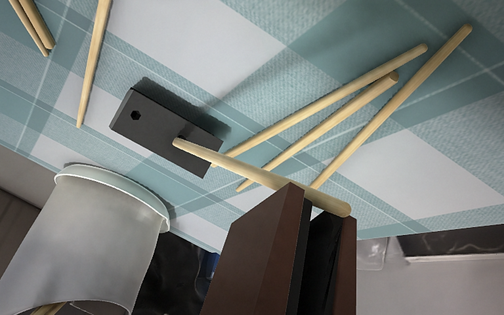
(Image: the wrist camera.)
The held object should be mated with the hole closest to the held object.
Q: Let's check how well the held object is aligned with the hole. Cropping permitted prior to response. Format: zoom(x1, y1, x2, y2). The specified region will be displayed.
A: zoom(140, 90, 240, 190)
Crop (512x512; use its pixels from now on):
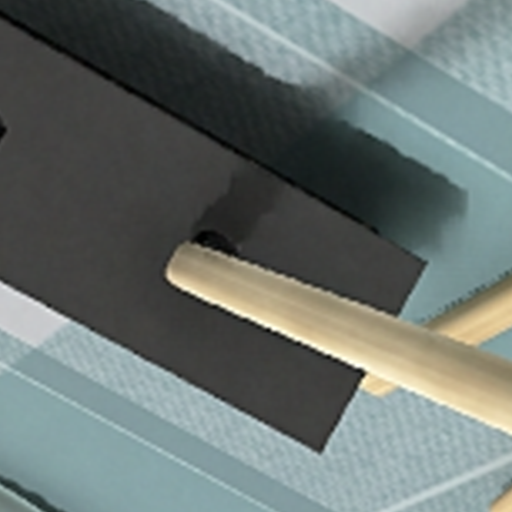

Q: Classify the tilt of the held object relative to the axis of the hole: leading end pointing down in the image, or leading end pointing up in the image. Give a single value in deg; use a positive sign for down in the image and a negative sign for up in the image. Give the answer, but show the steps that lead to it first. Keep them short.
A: Leading end at [191, 267]
50 mm back along its center line: [284, 305]
If it were straight, that would be at [279, 319]
The difference has a component of 13.6 px up in the image
At about 10.39 px/mm, that's 13.6 / 10.39 = 1.3 mm
Its back end leans asin(1.3 / 50) = 1° that way, so its leading end points down in the image
Final answer: 1

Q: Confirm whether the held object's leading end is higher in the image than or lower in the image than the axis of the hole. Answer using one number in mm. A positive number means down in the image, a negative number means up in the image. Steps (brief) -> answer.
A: Leading end at [191, 267], hole at [212, 259]
Gap along the axis ≈ 2.8 mm
Pushed straight in, it lands at [186, 265]
Its miss has a component of 5.3 px down in the image
Scale that way ≈ 8.74 px/mm
Offset = 5.3 / 8.74 = 0.6 mm
Final answer: 0.6
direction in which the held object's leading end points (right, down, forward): [-0.31, -0.10, 0.95]
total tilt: 2 degrees
